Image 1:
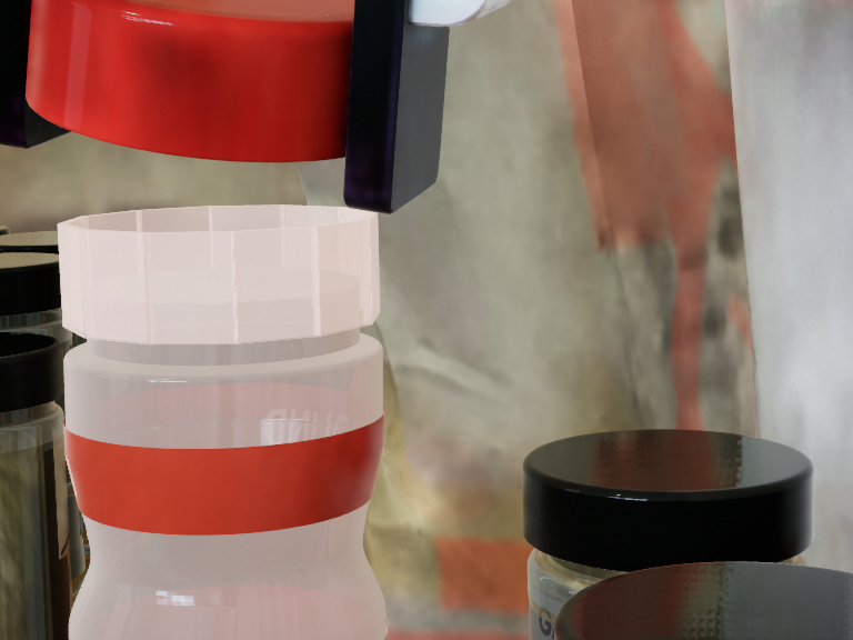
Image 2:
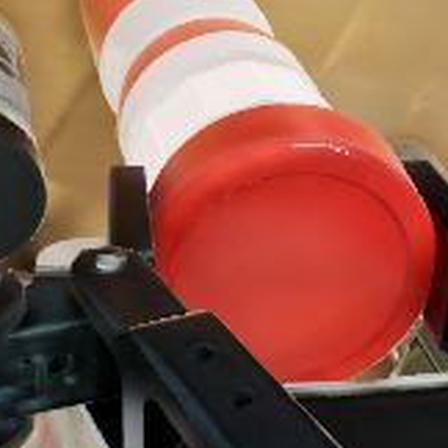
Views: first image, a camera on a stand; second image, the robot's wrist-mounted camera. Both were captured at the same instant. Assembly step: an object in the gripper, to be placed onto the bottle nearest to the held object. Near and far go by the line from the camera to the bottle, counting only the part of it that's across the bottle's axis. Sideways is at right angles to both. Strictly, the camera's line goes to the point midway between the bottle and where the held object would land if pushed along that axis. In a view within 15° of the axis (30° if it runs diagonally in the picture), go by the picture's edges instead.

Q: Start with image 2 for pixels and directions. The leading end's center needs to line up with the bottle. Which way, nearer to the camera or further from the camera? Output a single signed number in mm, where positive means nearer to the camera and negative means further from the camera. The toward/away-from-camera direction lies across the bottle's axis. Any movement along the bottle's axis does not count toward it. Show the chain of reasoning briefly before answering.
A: Image 2: leading end at (279, 231), bottle at (255, 193)
Image 1: leading end at (212, 111), bottle at (220, 217)
Let g be the gap along the axis, d the offset away from image 2's camera, and s the offset to the right in image 2
s ≈ 0.6 mm
In image 2 it looks 8.8 mm out along the axis: 0.64 g + 0.77 d = 8.8
In image 1 it looks 15.9 mm out along the axis: 1.0 g + 0.08 d = 15.9
Solving: g = 16.1 mm, d = -1.9 mm
So: -1.9
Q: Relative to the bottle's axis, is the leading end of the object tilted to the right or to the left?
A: Right
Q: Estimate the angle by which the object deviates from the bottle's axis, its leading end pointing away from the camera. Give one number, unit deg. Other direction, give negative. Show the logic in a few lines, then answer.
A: If it were straight, the object would be seen about 43° from end-on
It's seen about 30° from end-on
Its rear end leans 43 - 30 = 13° nearer to the camera, so its leading end points further from the camera
So: +13
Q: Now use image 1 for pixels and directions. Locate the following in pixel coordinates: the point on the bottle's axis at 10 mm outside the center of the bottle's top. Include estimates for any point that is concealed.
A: (217, 151)
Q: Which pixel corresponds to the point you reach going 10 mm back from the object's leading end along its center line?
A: (218, 45)
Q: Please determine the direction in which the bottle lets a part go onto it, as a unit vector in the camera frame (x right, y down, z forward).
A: [0.02, 0.99, 0.15]
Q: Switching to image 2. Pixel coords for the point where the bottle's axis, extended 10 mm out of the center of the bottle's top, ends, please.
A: (270, 221)
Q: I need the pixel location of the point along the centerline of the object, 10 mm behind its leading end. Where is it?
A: (286, 257)
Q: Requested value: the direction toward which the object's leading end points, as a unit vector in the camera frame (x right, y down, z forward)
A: [0.02, -0.34, 0.94]
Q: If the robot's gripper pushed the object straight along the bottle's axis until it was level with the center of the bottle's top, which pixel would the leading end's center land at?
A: (254, 186)
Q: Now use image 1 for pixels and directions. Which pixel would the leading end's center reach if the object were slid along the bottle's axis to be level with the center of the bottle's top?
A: (216, 218)
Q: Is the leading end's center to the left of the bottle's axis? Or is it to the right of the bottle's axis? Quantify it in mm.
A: 0.5 mm left
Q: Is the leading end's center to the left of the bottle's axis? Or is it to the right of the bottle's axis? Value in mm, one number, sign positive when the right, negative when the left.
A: -0.5
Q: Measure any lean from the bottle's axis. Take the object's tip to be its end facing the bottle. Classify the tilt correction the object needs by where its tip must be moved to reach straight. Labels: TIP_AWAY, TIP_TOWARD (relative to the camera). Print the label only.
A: TIP_TOWARD
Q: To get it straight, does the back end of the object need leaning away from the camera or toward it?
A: Away from the camera
